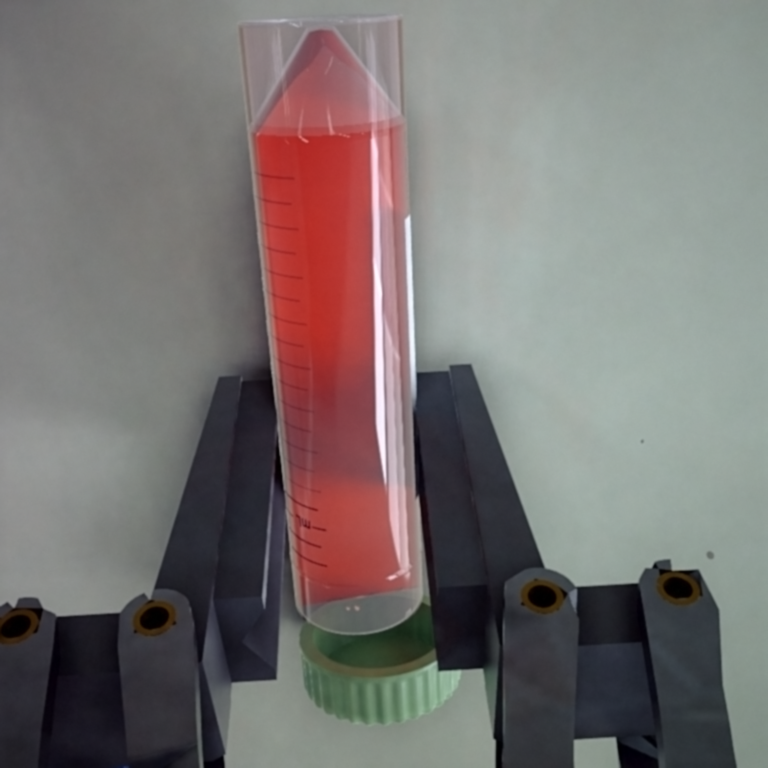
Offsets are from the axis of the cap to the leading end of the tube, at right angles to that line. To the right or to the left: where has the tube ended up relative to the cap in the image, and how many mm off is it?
To the left, 3.6 mm
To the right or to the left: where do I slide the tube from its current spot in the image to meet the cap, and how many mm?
To the right, 3.6 mm
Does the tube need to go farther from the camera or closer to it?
Closer to the camera, by 4.4 mm.
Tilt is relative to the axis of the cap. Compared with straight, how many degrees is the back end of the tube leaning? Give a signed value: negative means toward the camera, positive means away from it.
-7°
